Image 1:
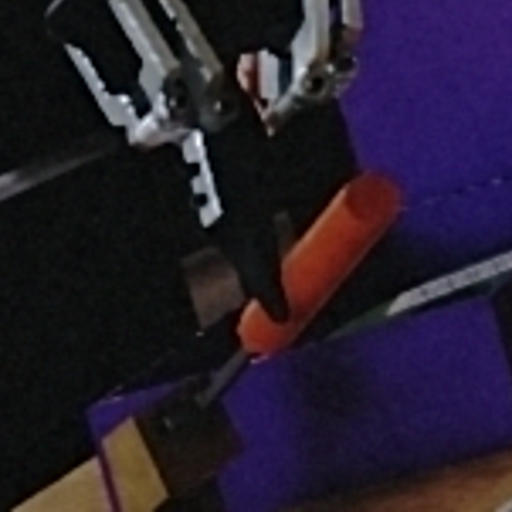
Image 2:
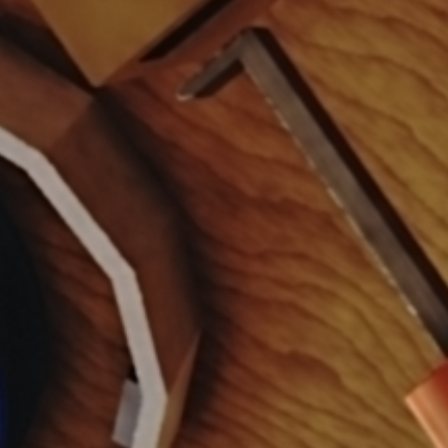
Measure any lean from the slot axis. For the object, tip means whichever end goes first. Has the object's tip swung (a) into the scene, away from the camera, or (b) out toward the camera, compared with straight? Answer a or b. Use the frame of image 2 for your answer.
a
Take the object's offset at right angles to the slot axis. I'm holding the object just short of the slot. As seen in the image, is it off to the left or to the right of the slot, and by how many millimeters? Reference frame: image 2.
To the right, 0.6 mm
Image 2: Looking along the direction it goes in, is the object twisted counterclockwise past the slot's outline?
No.
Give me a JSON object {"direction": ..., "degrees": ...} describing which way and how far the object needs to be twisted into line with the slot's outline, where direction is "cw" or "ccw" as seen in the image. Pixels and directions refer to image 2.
{"direction": "ccw", "degrees": 3}
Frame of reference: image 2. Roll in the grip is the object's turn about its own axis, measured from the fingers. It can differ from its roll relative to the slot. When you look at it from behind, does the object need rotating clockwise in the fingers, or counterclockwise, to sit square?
clockwise
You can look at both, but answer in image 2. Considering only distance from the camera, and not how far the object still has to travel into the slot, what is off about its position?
It is too far from the camera
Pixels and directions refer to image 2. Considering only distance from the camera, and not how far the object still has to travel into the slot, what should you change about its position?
Move it closer to the camera
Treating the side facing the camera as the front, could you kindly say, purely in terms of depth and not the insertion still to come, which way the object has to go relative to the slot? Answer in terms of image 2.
Toward the front
